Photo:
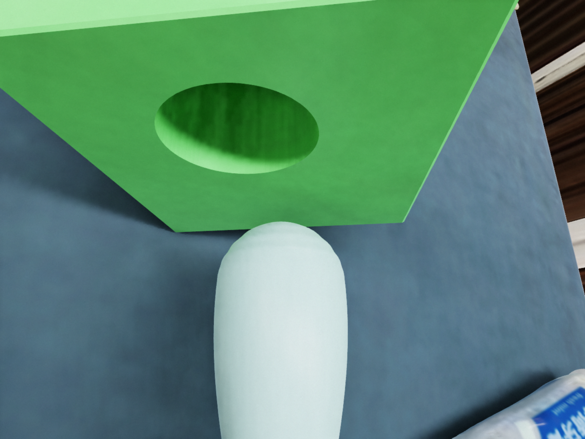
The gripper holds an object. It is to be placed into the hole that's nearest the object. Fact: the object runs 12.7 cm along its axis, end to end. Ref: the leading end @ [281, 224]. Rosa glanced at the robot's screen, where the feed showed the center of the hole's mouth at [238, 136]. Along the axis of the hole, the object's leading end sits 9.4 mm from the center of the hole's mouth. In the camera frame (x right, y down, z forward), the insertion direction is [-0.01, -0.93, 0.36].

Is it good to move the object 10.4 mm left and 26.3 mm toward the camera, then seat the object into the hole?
Yes. It's already straight, so go ahead.
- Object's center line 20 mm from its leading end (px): [280, 300]
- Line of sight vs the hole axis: 56 degrees
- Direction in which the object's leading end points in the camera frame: [-0.01, -0.93, 0.37]
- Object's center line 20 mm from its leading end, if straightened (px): [281, 300]
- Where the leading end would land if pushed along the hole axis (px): [281, 192]
